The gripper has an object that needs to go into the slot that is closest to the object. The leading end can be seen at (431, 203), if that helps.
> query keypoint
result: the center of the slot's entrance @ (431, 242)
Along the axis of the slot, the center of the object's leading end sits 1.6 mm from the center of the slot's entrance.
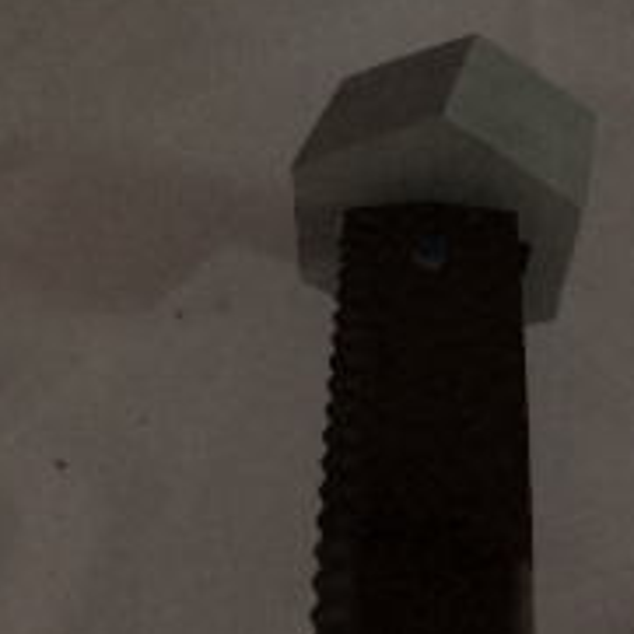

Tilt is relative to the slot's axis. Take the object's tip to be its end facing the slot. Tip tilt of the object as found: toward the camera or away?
As found, the tip is tilted 3° toward the camera.
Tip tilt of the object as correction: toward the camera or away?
As correction, the tip should be tilted 3° away from the camera.
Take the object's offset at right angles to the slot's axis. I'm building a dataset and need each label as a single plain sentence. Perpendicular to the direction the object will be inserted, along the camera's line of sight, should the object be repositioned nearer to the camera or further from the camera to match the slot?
It should be repositioned further from the camera.
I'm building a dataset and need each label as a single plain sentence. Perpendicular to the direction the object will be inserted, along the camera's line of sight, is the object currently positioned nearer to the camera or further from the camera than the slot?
It is positioned nearer to the camera.
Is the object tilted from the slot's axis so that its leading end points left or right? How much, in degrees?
Left, 10 deg
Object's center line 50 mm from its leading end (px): (426, 457)
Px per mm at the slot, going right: 6.2
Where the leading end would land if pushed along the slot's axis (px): (433, 198)
